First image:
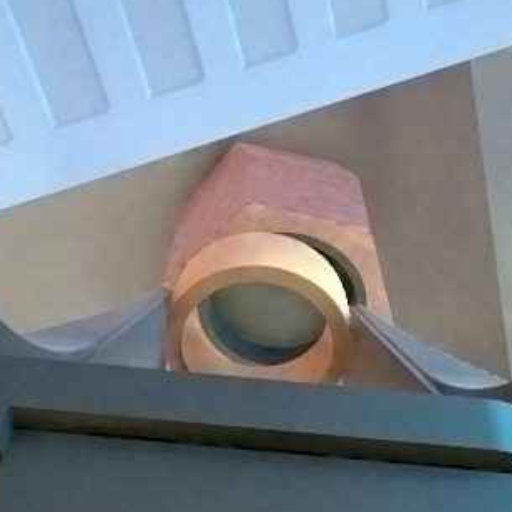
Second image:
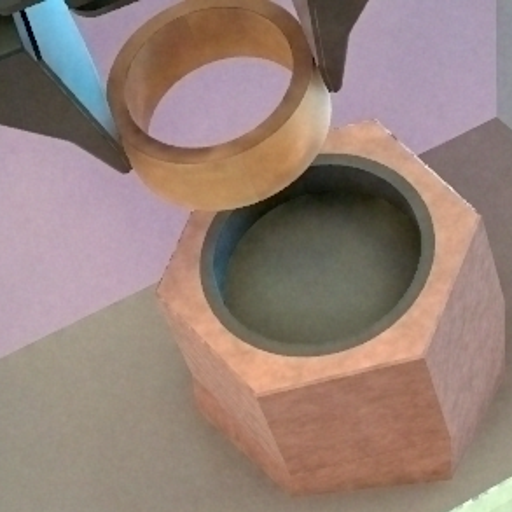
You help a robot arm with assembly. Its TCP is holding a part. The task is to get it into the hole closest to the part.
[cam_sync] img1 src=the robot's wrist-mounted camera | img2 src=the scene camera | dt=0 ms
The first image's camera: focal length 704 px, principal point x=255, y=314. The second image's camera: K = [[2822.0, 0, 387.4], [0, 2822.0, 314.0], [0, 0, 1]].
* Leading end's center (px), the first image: x=259, y=310
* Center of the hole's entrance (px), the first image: x=281, y=307
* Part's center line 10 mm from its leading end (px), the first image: x=257, y=333
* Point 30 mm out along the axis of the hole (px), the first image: x=282, y=376
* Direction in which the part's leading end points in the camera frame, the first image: [0.04, -0.53, 0.85]
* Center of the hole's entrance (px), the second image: x=316, y=253
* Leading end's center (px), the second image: x=229, y=124
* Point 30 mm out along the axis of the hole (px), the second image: x=286, y=169
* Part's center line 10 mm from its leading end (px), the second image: x=216, y=94
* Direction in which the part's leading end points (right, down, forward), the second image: [0.21, 0.53, 0.82]
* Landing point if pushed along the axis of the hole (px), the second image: x=258, y=200
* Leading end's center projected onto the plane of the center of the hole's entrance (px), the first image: x=261, y=253

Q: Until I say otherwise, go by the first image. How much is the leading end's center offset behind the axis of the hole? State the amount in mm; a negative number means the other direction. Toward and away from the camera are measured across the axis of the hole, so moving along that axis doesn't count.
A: -17.4

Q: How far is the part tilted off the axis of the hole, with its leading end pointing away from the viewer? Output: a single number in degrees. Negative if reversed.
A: 2

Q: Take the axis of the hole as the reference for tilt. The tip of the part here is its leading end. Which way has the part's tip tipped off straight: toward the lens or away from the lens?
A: Away from the lens, by 2°.

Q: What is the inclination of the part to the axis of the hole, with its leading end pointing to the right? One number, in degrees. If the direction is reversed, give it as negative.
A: 1

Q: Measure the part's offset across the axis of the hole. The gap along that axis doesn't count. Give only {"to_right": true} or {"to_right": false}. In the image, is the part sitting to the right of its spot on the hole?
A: {"to_right": false}

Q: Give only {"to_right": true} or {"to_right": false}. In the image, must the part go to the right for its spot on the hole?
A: {"to_right": true}
